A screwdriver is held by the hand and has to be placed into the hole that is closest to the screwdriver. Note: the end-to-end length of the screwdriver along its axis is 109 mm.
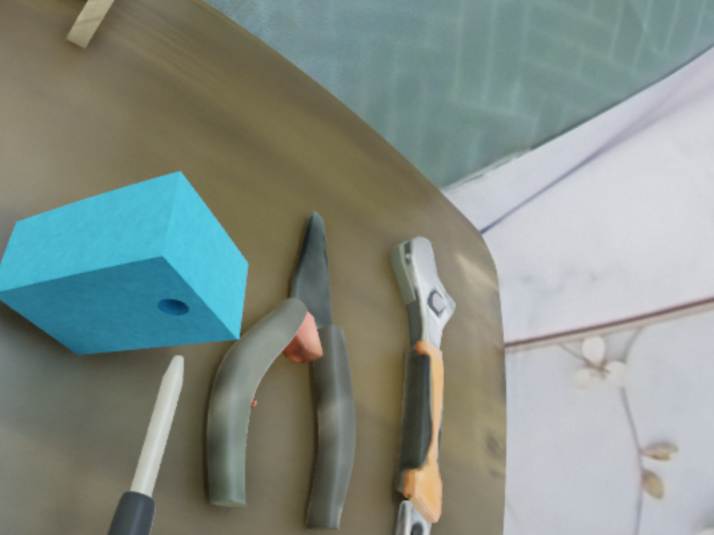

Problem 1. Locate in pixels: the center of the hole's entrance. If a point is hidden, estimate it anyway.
[173, 307]
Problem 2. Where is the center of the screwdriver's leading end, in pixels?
[179, 357]
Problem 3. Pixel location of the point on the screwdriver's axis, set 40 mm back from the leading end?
[132, 520]
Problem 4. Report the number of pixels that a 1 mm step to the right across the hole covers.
3.6
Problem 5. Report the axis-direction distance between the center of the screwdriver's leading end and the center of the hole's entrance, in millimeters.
21 mm
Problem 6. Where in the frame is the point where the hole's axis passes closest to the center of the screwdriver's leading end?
[159, 377]
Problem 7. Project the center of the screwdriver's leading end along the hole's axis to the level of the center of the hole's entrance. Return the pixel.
[192, 282]
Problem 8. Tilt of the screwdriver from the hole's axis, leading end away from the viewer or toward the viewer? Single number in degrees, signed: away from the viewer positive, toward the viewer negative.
1
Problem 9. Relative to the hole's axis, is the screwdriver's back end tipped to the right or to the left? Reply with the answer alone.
left
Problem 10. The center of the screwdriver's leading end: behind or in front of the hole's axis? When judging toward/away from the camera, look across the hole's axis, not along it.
in front
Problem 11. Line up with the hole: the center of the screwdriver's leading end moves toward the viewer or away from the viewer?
away
